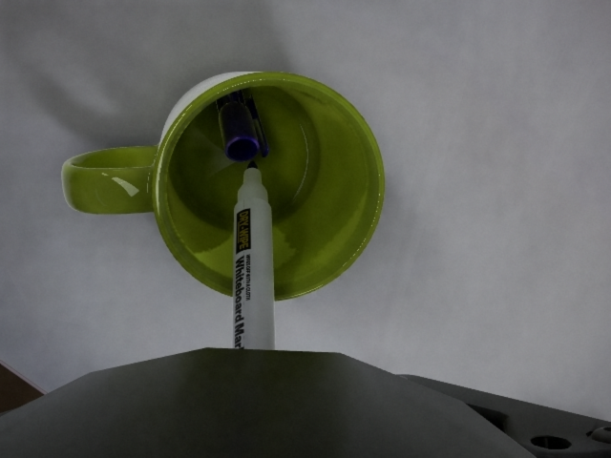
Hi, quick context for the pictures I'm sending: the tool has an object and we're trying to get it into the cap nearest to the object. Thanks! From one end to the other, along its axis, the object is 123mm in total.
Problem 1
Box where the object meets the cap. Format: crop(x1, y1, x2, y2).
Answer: crop(200, 130, 300, 230)
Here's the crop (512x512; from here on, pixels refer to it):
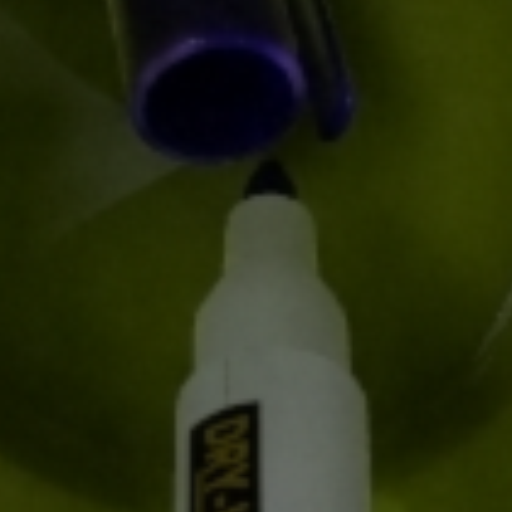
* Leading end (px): (269, 163)
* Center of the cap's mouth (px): (218, 103)
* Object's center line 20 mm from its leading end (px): (271, 333)
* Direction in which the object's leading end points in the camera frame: [-0.07, -0.77, 0.64]
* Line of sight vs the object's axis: 43 degrees
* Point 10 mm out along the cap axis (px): (237, 185)
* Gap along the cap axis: 7.9 mm
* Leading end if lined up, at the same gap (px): (233, 168)
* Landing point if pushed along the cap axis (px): (254, 98)
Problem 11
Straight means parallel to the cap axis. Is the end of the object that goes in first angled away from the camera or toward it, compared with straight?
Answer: away
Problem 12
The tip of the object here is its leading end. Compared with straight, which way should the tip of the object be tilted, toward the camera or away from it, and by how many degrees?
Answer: Toward the camera, 4°
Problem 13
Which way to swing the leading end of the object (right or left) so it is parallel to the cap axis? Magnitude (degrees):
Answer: 9 degrees left
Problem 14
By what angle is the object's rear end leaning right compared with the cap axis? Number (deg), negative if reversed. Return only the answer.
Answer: -9
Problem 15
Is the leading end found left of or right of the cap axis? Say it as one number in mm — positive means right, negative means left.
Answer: +3.1
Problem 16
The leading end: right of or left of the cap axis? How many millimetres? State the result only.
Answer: 3.1 mm right
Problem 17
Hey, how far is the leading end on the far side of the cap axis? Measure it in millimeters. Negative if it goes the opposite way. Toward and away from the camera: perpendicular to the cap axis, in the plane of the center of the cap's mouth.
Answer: +0.4
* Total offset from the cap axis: 3.1 mm
